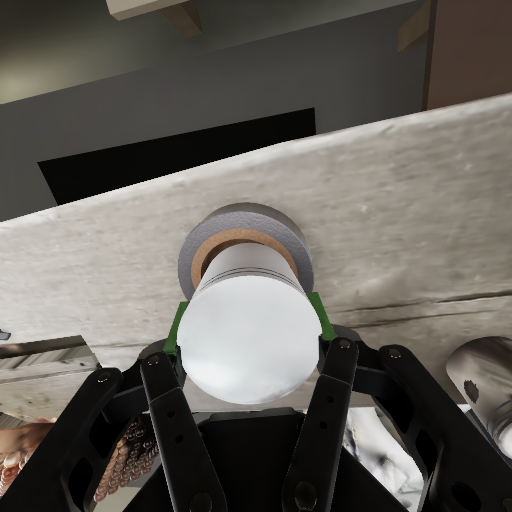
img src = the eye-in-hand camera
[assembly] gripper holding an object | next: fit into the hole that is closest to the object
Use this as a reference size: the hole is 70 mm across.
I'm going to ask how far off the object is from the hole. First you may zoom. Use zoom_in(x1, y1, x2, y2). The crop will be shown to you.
zoom_in(140, 190, 360, 410)
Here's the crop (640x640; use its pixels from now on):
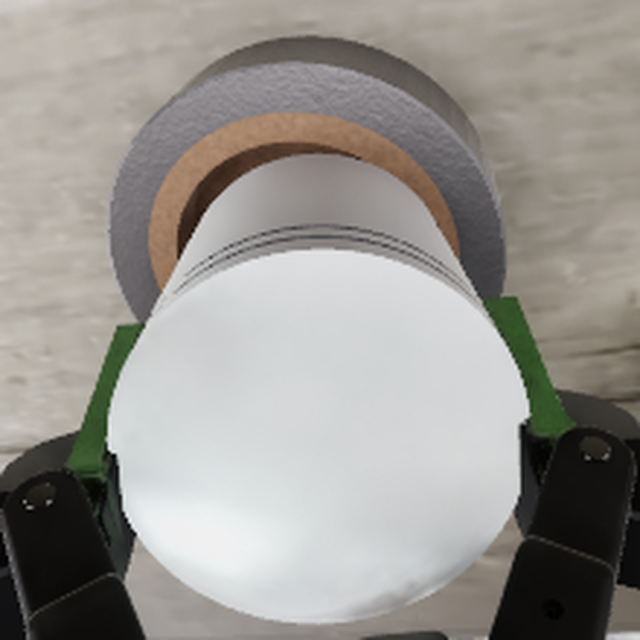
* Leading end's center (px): (318, 283)
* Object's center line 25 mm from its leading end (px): (319, 323)
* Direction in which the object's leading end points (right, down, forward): [-0.03, -0.25, 0.97]
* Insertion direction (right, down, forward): [0.11, -0.42, 0.90]
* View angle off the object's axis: 22°
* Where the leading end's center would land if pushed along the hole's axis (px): (322, 263)
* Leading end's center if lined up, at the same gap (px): (295, 280)
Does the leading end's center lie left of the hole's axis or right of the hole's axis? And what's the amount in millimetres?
Right, 5.9 mm
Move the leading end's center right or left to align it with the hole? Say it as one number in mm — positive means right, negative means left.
-5.9
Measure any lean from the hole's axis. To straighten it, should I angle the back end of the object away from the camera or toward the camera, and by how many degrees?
Away from the camera, 12 degrees
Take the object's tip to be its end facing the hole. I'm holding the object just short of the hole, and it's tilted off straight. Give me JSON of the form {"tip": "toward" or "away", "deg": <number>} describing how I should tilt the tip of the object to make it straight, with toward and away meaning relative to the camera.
{"tip": "toward", "deg": 12}
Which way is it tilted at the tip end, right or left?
left
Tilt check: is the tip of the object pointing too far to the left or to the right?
left
